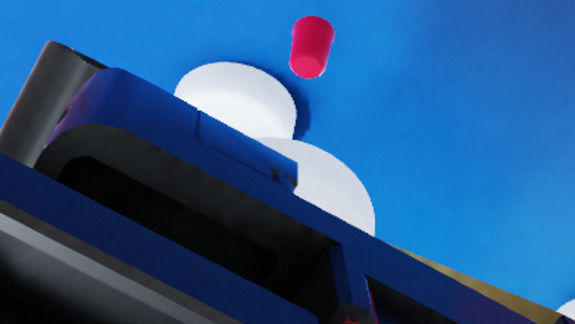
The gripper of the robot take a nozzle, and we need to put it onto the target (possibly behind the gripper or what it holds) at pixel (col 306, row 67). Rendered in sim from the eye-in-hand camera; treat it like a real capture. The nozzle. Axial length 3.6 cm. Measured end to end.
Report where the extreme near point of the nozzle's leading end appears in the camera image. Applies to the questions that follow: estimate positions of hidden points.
(291, 138)

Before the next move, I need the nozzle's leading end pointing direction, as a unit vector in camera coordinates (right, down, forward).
[0.15, -0.51, 0.85]

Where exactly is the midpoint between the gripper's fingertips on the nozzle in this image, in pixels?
(270, 228)

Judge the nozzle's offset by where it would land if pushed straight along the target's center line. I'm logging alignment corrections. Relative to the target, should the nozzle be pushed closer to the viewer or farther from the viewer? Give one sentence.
It should be pushed farther from the viewer.

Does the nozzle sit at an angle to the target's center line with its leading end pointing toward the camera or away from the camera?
away

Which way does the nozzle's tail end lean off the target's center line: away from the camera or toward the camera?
toward

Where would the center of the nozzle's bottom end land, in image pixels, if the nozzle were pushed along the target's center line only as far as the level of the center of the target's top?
(307, 59)

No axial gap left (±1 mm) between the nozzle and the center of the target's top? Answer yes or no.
no

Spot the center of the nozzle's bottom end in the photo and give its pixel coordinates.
(276, 218)
